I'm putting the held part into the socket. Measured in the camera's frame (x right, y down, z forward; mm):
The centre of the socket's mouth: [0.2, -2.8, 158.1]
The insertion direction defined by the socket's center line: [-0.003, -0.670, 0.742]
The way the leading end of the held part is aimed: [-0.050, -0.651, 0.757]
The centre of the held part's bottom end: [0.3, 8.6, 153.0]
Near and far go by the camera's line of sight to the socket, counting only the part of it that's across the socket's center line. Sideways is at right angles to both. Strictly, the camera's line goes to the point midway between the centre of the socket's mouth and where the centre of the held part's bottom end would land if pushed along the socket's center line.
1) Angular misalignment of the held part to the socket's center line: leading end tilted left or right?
Left
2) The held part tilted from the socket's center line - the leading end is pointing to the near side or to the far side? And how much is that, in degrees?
Far side, 1 degree
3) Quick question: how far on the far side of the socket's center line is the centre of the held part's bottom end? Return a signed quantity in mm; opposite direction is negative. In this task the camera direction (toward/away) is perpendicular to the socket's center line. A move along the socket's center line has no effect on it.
5
